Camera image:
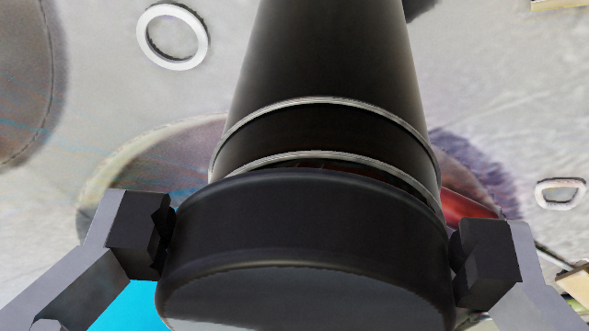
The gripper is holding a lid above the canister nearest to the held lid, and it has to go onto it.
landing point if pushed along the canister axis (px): (308, 230)
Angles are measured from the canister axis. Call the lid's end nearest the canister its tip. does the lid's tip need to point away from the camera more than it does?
yes
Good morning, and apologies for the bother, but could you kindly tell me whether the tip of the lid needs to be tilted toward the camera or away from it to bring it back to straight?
Away
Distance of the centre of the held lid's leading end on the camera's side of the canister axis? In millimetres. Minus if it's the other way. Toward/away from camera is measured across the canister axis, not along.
6.3
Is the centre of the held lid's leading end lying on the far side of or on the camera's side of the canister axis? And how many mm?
camera's side, 6.3 mm
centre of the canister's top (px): (320, 243)
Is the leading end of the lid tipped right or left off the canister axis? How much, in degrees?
left, 1°
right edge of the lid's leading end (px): (444, 260)
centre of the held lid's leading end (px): (307, 251)
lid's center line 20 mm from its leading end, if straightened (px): (302, 312)
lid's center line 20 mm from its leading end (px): (303, 316)
